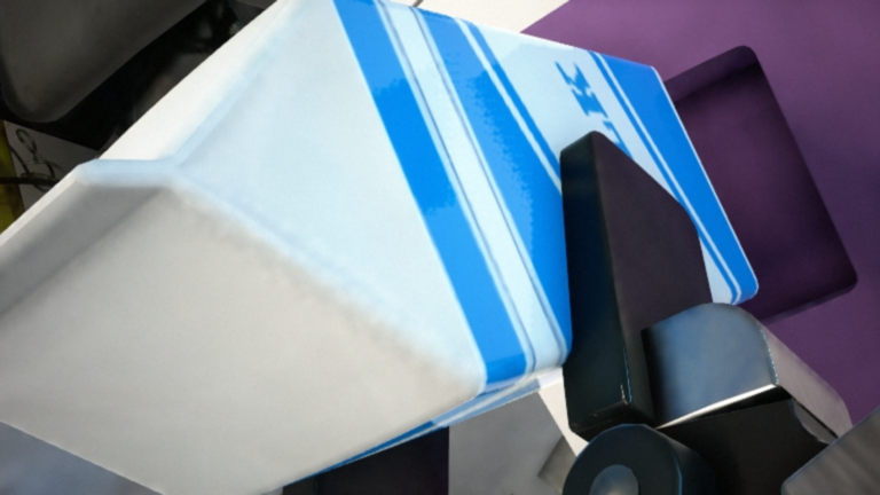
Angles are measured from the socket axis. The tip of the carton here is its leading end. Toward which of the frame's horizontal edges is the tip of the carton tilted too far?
Toward the bottom edge
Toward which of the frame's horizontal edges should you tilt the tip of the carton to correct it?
Toward the top edge
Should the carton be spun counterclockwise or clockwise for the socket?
Clockwise
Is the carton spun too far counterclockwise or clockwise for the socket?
Counterclockwise
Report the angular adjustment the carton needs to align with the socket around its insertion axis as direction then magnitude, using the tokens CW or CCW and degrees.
CW 2
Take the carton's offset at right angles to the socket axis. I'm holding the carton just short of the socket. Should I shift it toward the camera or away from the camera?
I should shift it toward the camera.
